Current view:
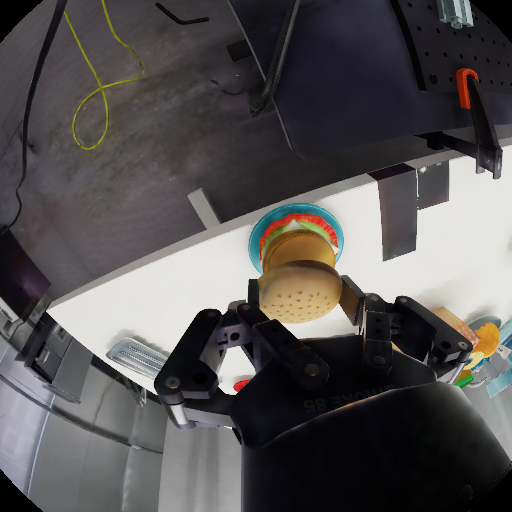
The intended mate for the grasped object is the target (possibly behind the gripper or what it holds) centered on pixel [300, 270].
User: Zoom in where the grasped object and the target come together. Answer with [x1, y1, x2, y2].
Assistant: [190, 200, 360, 370]
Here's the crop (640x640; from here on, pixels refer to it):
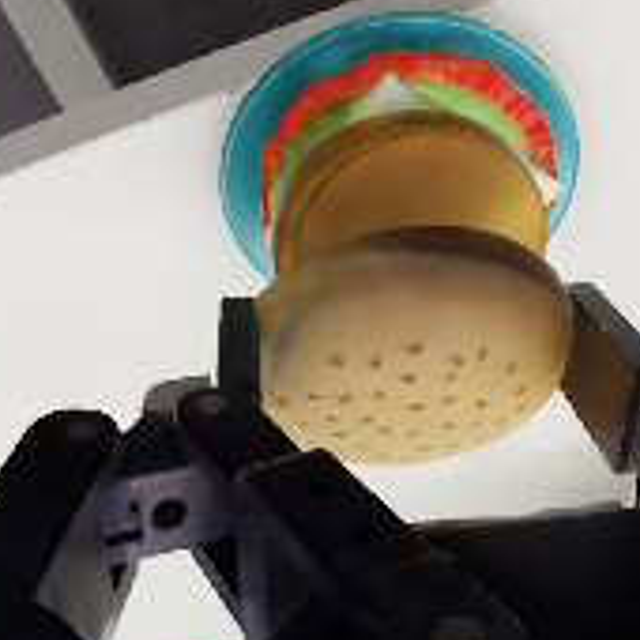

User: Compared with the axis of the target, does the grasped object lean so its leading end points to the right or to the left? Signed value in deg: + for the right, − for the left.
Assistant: 2

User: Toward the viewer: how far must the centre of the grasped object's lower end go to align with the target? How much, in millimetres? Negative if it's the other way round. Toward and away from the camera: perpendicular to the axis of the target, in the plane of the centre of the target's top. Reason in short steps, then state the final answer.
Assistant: Leading end at (404, 333), target at (415, 265)
Gap along the axis ≈ 27.9 mm
Pushed straight on, it lands at (387, 247)
Its miss has a component of 23.5 px toward the viewer
Scale that way ≈ 3.29 px/mm
Offset = 23.5 / 3.29 = 7.1 mm
Answer: -7.1

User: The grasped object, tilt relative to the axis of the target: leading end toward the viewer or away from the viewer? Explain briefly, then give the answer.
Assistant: Leading end at (404, 333)
20 mm back along its center line: (417, 418)
If it were straight, that would be at (418, 407)
The difference has a component of 11.5 px away from the viewer
At about 3.3 px/mm, that's 11.5 / 3.3 = 3.5 mm
Its back end leans asin(3.5 / 20) = 10° that way, so its leading end points toward the viewer
Answer: Toward
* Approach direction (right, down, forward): [0.00, -0.59, 0.81]
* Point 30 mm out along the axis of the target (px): (437, 358)
